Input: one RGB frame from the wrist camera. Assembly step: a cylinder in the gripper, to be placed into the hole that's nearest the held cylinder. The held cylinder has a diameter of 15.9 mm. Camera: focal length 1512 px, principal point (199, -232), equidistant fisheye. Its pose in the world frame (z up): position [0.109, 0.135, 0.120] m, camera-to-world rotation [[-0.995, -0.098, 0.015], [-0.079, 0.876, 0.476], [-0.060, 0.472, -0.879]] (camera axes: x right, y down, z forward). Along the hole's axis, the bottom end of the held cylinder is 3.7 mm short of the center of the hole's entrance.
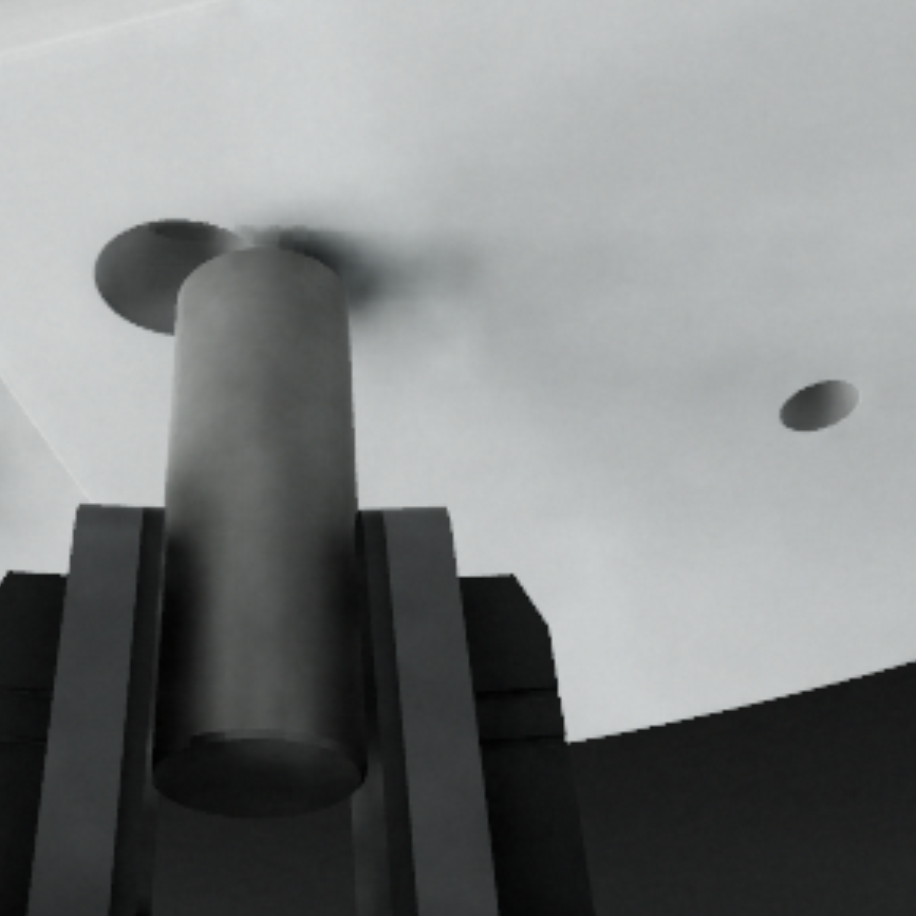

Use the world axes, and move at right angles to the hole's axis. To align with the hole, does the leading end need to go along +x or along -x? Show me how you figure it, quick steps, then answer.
Move right ≈ -7.8 mm, along [-1.00, -0.05, 0.00]
Move to the far side ≈ 1.8 mm, along [-0.05, 1.00, 0.00]
x: -7.8 × -1.0 + 1.8 × -0.05 = 7.7 mm
=> +x

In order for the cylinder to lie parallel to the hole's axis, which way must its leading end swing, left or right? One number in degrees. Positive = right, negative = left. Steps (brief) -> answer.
Leading end at (263, 302)
30 mm back along its center line: (259, 569)
If it were straight, that would be at (251, 572)
The difference has a component of 8.1 px right
At about 12.56 px/mm, that's 8.1 / 12.56 = 0.6 mm
Its back end leans asin(0.6 / 30) = 1° that way, so its leading end points left
=> +1

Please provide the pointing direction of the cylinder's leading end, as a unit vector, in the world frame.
[0.02, 0.02, -1.00]

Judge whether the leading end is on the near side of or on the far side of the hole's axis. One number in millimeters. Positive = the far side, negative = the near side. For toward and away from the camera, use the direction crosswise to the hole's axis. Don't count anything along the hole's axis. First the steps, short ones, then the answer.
Leading end at (263, 302), hole at (182, 281)
Gap along the axis ≈ 3.7 mm
Pushed straight in, it lands at (264, 274)
Its miss has a component of 12.2 px to the near side
Scale that way ≈ 6.93 px/mm
Offset = 12.2 / 6.93 = 1.8 mm
=> -1.8

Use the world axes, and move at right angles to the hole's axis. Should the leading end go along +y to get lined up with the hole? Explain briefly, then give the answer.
Move right ≈ -7.8 mm, along [-1.00, -0.05, 0.00]
Move to the far side ≈ 1.8 mm, along [-0.05, 1.00, 0.00]
y: -7.8 × -0.05 + 1.8 × 1.0 = 2.2 mm
=> yes

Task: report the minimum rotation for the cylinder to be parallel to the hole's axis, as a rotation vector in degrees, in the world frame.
[-1, 1, 0]
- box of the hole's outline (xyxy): [95, 221, 269, 336]
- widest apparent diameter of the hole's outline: 175 px
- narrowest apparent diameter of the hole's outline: 115 px
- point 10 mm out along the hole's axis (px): (174, 360)
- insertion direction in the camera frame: [0.06, -0.47, 0.88]
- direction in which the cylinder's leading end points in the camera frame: [0.04, -0.46, 0.89]
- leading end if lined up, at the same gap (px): (179, 309)
